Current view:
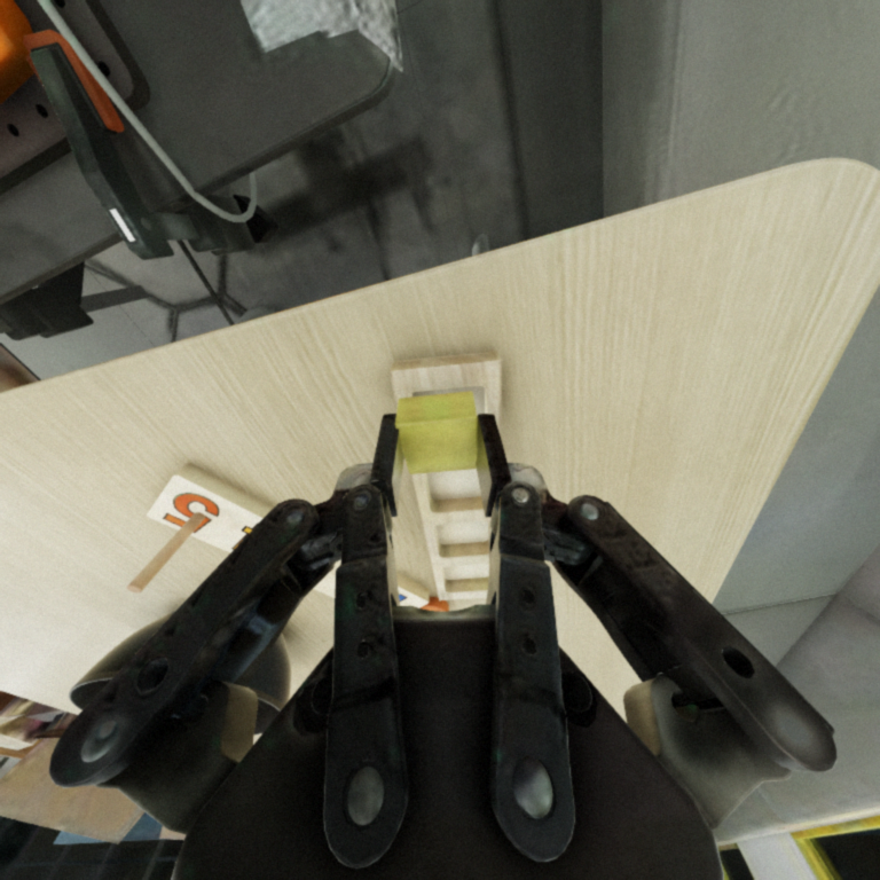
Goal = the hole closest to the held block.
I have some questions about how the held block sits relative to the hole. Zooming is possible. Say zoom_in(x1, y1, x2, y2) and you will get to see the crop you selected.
zoom_in(320, 270, 520, 470)
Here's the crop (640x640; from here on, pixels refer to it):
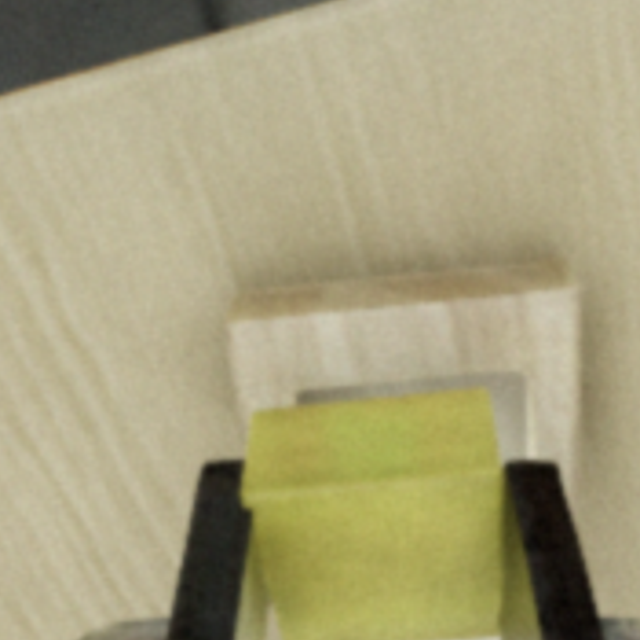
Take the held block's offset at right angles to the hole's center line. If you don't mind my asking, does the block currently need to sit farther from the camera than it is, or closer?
farther
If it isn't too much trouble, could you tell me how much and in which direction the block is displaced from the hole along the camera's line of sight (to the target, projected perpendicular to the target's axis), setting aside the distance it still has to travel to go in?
14.0 mm toward the camera
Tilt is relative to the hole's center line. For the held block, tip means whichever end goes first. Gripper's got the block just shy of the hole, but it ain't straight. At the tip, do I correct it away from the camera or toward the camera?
Away
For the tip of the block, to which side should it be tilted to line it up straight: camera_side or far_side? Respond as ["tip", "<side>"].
["tip", "far_side"]
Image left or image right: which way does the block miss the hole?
Image left
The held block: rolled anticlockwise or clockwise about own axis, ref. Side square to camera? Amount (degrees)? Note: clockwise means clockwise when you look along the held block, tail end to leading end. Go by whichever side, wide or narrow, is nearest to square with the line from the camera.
6 degrees anticlockwise
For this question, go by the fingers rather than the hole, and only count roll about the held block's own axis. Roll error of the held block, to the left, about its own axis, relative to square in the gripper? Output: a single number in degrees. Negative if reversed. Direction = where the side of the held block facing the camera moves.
+7
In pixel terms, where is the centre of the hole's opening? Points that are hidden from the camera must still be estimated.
[418, 486]
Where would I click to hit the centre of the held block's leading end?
[381, 483]
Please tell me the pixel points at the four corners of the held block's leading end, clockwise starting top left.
[249, 407], [489, 382], [496, 550], [291, 568]
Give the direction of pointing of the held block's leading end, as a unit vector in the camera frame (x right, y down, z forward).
[-0.02, -0.71, 0.71]
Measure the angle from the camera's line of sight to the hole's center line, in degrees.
31
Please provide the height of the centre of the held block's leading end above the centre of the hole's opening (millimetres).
21.8
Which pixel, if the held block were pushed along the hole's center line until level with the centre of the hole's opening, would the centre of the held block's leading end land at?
[380, 412]
